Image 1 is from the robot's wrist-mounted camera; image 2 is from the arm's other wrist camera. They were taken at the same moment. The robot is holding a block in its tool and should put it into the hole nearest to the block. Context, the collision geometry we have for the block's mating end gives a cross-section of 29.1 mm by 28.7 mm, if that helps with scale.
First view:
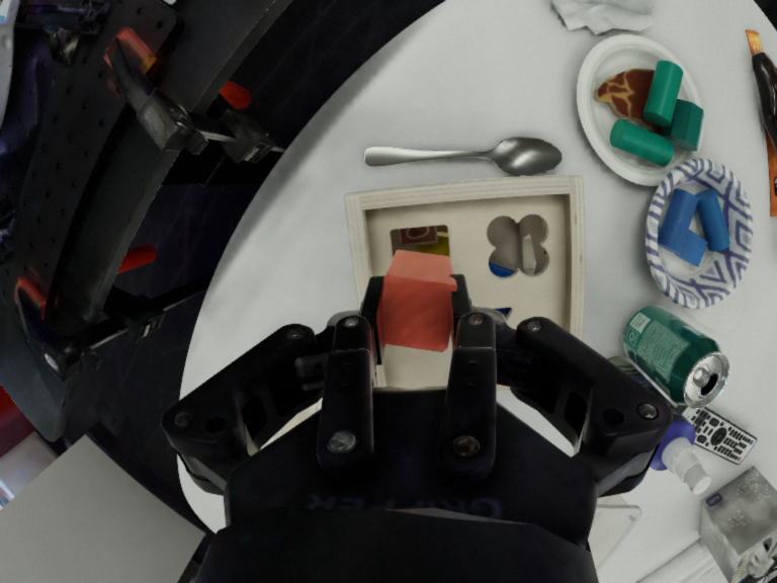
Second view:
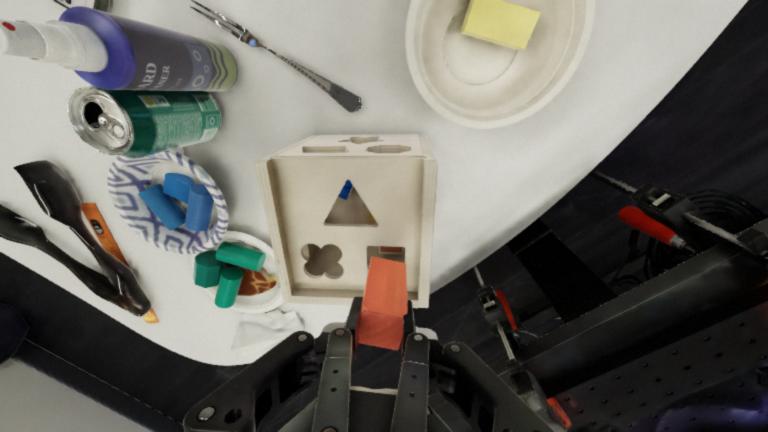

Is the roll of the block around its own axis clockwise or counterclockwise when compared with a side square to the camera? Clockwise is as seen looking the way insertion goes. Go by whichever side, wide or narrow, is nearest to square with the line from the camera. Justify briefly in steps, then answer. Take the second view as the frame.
Across its leading end, its midline runs from (368, 270) to (402, 276)
Square to the camera, that would run from (368, 272) to (402, 274)
So it's rolled about 8° clockwise
So: clockwise
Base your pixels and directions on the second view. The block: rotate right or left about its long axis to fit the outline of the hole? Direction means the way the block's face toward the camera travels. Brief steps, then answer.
Across its leading end, its midline runs from (368, 270) to (402, 276)
Matched to the hole, that would run from (368, 273) to (402, 273)
So it's rolled about 12° right
So: left
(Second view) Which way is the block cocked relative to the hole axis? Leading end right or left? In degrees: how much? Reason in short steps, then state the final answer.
Leading end at (385, 273)
50 mm back along its center line: (382, 319)
If it were straight, that would be at (380, 319)
The difference has a component of 2.0 px right
At about 1.52 px/mm, that's 2.0 / 1.52 = 1.3 mm
Its rear end leans asin(1.3 / 50) = 1° that way, so its leading end points left
So: left, 1°
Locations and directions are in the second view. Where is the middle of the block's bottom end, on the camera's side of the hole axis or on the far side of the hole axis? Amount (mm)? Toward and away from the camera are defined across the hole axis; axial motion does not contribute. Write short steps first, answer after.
Leading end at (385, 273), hole at (385, 262)
Gap along the axis ≈ 26.7 mm
Pushed straight in, it lands at (387, 256)
Its miss has a component of 7.0 px towards the camera
Scale that way ≈ 0.92 px/mm
Offset = 7.0 / 0.92 = 7.6 mm
So: camera's side, 7.6 mm
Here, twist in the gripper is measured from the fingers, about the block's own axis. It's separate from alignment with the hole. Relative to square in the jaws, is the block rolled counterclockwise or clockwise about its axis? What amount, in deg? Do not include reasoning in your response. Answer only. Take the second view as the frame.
clockwise, 10°
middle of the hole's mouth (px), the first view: (421, 255)
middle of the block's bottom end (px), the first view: (420, 278)
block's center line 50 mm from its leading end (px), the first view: (416, 307)
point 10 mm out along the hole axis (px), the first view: (421, 259)
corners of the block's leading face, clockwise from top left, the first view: (396, 249), (450, 255), (442, 307), (390, 300)
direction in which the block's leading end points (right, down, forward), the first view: [0.10, -0.27, 0.96]
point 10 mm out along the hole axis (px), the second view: (385, 269)
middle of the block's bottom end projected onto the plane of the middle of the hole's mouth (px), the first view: (419, 268)
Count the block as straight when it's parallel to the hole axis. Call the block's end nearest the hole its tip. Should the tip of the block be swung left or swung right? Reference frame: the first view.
It should be swung left.
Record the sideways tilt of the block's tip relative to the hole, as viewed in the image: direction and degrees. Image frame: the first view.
Right, 2°
